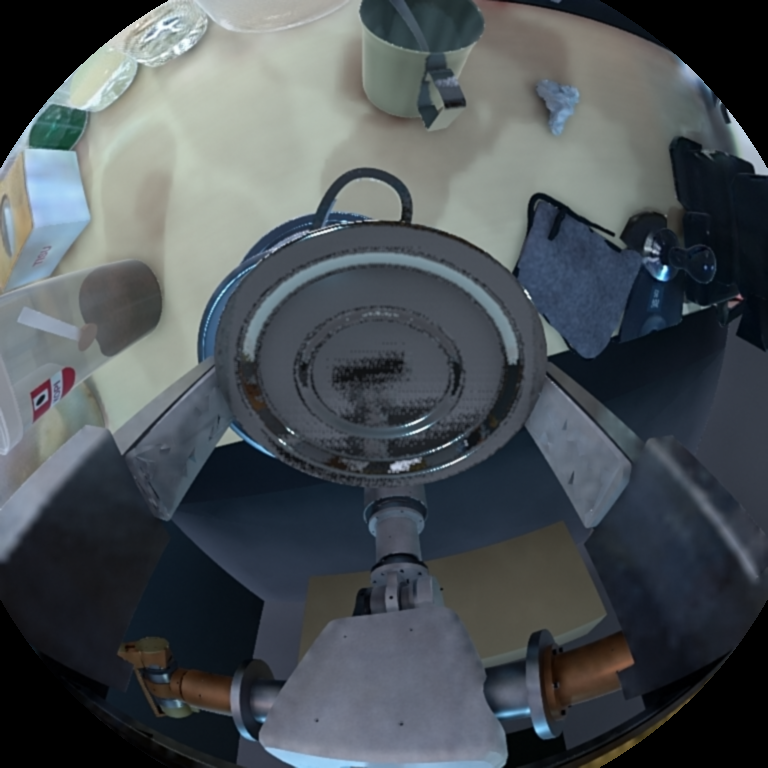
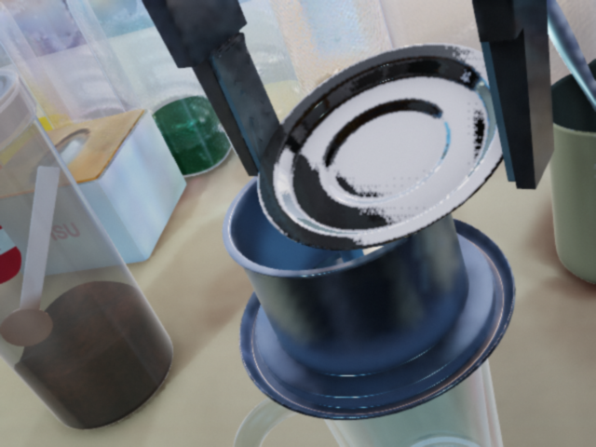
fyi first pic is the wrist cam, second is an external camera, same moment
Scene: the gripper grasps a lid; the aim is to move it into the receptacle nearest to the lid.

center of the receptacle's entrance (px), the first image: (306, 373)
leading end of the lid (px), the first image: (380, 379)
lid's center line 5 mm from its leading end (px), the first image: (379, 393)
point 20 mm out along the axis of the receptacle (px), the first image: (287, 412)
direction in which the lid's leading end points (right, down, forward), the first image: [0.01, -0.65, 0.76]
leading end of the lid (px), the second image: (387, 155)
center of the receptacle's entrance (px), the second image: (330, 194)
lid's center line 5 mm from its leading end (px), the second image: (380, 142)
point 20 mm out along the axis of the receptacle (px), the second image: (310, 139)
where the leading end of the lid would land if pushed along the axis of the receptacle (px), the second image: (397, 190)
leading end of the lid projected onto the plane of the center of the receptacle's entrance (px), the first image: (379, 359)

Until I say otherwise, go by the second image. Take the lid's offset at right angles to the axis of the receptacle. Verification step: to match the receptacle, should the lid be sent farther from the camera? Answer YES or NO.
YES

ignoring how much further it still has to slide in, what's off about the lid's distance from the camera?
it's too close

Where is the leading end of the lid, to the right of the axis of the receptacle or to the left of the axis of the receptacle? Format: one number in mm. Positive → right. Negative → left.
19.0

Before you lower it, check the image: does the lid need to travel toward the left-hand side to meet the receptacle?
Yes

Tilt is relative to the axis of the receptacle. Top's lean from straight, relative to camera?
10.2° toward the camera.

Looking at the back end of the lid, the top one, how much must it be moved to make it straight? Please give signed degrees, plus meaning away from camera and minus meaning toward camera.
+10.2°

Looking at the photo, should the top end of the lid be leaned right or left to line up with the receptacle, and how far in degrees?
Right, 9.2°

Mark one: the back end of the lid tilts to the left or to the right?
left

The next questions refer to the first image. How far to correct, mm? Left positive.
18.5 mm

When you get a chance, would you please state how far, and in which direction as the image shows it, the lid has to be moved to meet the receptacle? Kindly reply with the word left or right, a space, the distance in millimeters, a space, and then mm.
left 18.5 mm
